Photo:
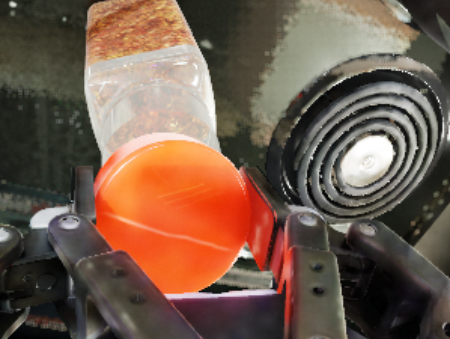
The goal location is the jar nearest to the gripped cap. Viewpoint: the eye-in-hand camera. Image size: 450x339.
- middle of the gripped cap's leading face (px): (163, 206)
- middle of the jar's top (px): (162, 162)
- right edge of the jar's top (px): (221, 152)
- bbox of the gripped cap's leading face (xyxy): [90, 132, 234, 274]
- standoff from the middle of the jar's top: 26 mm
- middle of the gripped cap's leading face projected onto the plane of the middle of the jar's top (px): (157, 163)

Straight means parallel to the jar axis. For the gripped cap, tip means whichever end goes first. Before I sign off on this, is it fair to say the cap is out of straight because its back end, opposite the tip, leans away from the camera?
No

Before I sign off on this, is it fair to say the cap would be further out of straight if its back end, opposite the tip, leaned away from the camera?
No

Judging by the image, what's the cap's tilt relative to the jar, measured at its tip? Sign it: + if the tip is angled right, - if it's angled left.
-7°

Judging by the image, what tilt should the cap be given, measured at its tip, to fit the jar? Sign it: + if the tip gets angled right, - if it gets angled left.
7°
